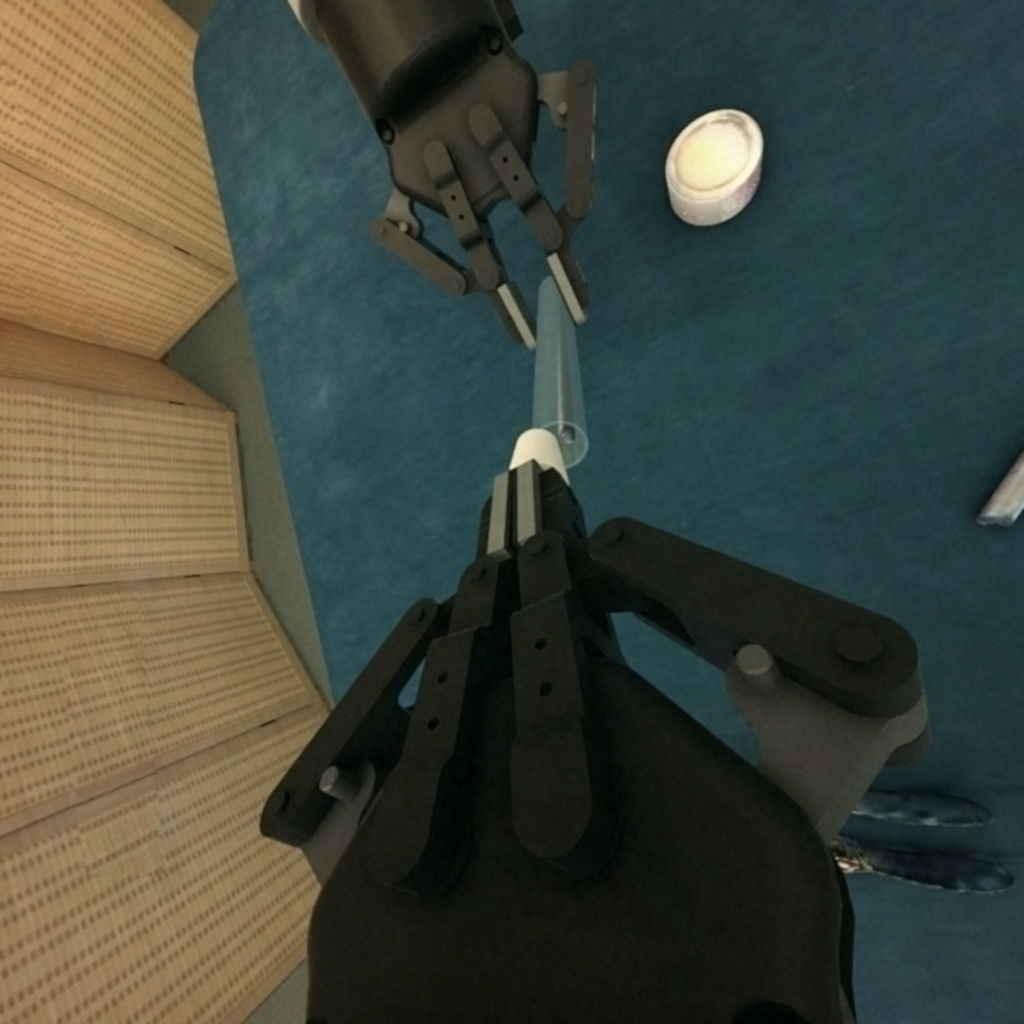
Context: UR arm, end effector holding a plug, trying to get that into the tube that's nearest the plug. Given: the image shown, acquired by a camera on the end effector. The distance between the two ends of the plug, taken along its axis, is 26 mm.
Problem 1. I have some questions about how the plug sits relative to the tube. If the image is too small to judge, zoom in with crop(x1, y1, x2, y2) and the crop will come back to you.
crop(450, 350, 600, 500)
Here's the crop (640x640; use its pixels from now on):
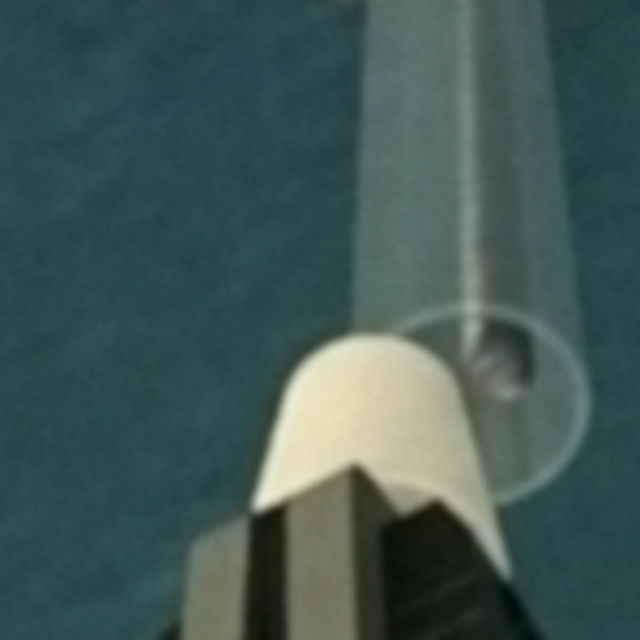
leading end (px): (372, 409)
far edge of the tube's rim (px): (467, 501)
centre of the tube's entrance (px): (468, 412)
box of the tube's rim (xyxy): [361, 317, 575, 500]
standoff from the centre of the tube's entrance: 1.7 mm
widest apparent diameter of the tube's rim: 214 px
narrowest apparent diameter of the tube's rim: 181 px
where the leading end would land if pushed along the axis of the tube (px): (373, 399)
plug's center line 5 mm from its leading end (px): (372, 441)
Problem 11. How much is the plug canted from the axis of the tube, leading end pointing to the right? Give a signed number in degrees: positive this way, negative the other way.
-1
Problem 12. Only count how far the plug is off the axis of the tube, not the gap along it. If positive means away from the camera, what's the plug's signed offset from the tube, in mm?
-1.5 mm
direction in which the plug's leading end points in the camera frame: [0.04, -0.64, 0.76]
